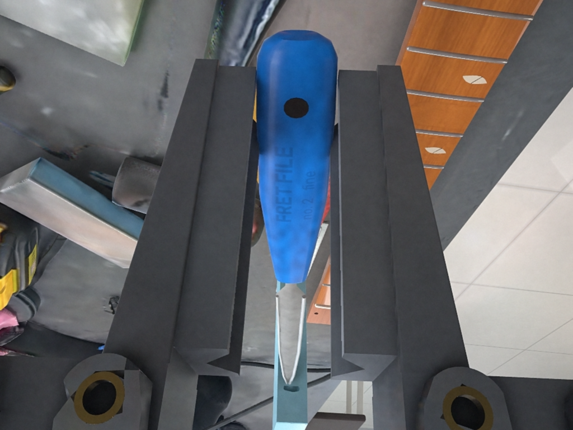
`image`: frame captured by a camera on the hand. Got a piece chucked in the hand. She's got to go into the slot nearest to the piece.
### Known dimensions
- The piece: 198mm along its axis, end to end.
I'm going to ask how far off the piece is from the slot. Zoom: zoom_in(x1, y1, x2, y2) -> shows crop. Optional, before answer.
zoom_in(250, 330, 350, 430)
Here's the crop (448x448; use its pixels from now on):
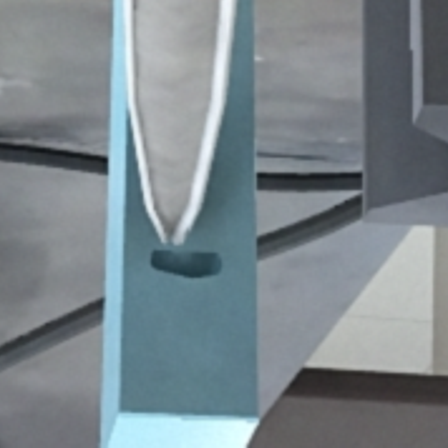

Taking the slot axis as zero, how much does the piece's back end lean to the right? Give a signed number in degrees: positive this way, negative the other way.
-5

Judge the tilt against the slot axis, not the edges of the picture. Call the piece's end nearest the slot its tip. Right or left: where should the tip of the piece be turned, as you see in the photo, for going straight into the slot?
left

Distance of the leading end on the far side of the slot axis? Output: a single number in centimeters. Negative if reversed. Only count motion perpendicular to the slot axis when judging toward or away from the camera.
0.20

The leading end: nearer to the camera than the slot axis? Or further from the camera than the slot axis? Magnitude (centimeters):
Further, 0.20 cm
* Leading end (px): (172, 238)
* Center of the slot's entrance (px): (186, 264)
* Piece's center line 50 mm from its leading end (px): (177, 75)
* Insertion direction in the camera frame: [-0.10, 0.60, 0.79]
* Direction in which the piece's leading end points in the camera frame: [0.00, 0.61, 0.79]
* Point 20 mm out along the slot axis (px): (205, 209)

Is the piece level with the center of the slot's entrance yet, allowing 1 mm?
Yes
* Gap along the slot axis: 0.08 cm
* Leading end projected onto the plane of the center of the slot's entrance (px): (172, 240)
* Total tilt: 5°
